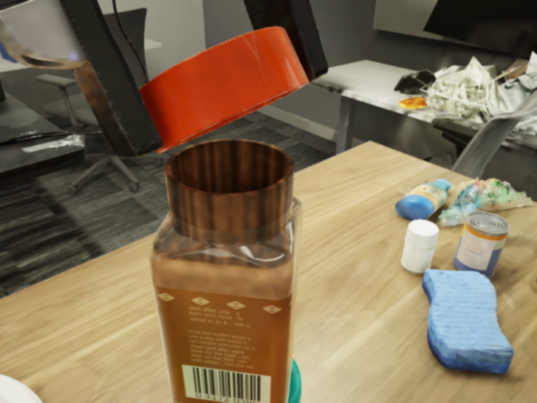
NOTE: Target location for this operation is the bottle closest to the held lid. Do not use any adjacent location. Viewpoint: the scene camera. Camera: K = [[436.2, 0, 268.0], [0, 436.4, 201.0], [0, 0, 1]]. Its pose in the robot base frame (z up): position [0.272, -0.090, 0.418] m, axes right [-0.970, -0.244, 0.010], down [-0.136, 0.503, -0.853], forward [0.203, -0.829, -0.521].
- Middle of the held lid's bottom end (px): [233, 118]
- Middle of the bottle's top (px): [229, 164]
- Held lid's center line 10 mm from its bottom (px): [217, 83]
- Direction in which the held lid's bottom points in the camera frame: [0.42, 0.89, 0.17]
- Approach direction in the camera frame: [-0.01, 0.85, 0.52]
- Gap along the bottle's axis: 14.6 mm
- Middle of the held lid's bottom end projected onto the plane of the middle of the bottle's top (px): [234, 167]
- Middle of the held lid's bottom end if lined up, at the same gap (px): [227, 116]
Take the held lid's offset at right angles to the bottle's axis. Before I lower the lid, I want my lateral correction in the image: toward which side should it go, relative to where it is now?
The left.
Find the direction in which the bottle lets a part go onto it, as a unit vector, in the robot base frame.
[0.00, 0.00, -1.00]
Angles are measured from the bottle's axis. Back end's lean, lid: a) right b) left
b
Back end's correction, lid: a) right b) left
a
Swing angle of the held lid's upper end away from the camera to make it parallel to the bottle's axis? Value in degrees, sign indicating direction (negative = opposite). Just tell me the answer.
-23
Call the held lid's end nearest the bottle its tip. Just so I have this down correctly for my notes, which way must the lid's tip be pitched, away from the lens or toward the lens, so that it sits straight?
Away
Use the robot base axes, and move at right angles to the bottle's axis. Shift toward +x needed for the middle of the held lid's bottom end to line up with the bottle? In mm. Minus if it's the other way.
2.1
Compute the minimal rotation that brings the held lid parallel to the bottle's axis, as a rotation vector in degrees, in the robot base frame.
[-12, -30, 0]
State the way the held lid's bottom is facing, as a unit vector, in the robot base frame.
[-0.49, 0.21, -0.85]
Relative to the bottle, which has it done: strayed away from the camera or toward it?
toward
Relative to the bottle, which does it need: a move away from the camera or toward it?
away
